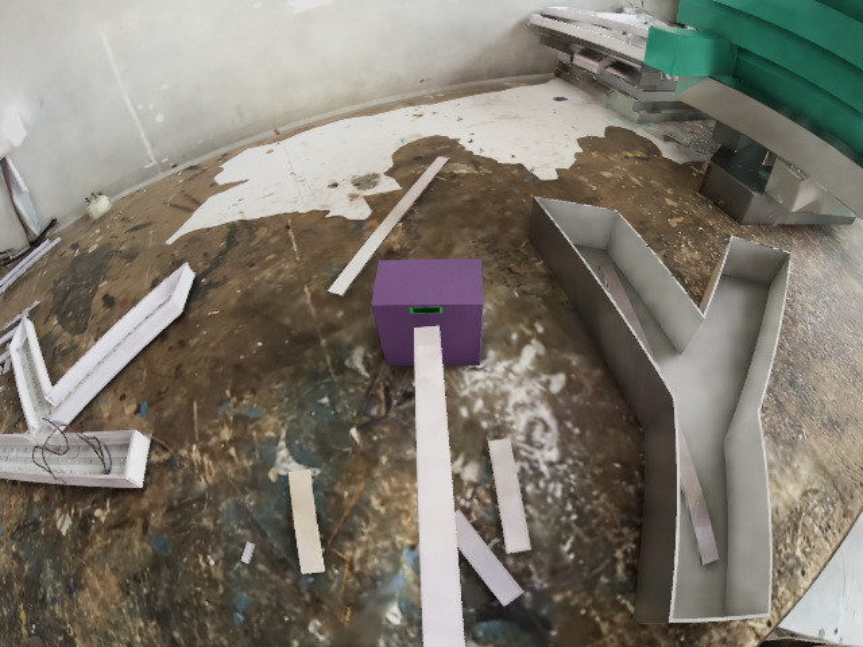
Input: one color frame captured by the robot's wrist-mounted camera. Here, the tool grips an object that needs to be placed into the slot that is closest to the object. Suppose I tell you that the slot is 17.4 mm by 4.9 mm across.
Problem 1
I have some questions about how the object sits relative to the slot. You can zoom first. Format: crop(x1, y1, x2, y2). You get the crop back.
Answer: crop(350, 250, 530, 430)
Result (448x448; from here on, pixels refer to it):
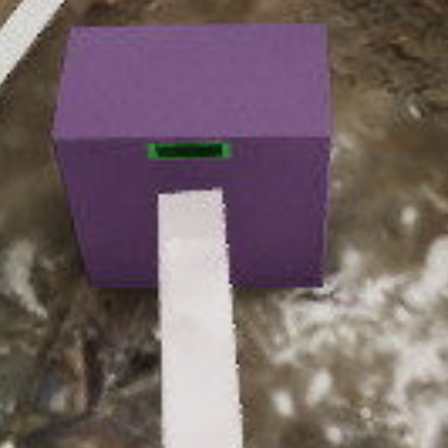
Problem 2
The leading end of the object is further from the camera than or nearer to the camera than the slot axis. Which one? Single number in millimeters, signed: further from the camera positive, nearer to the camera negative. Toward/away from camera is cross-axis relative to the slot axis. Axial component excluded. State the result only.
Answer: -9
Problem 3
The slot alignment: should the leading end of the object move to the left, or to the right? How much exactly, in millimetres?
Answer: Left, 1 mm
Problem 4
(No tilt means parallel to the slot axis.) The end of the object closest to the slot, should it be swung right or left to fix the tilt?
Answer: It should be swung right.
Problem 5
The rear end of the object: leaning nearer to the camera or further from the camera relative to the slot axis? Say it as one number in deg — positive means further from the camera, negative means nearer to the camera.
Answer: -9
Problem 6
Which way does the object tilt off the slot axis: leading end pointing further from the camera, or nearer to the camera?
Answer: Further
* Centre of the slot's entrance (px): [189, 150]
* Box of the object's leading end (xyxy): [158, 189, 222, 202]
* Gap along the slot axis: 22 mm
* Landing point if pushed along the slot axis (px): [194, 128]
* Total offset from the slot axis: 9 mm
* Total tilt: 10°
